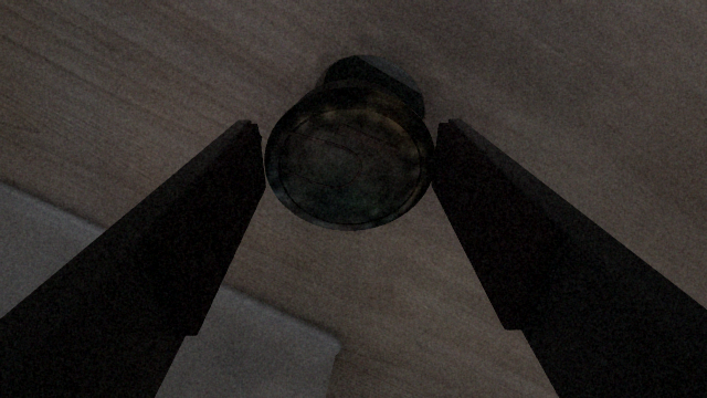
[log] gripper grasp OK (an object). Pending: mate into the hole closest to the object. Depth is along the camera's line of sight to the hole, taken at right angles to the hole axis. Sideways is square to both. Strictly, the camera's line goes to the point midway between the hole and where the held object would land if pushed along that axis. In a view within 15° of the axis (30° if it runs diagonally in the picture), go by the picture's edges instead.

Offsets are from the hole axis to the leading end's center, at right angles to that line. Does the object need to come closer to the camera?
No.
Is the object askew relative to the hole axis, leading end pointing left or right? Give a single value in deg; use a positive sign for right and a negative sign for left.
-14
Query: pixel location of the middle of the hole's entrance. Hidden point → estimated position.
(366, 115)
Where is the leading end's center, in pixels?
(350, 144)
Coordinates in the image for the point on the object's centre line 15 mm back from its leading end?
(351, 171)
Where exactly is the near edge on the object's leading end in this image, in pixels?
(377, 83)
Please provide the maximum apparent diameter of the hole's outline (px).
117 px
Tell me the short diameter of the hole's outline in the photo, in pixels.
106 px
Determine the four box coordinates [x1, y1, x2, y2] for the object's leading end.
[283, 78, 416, 195]
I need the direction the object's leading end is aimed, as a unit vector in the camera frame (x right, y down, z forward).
[-0.02, -0.64, 0.77]
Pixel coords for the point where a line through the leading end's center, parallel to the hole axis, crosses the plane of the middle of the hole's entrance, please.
(367, 109)
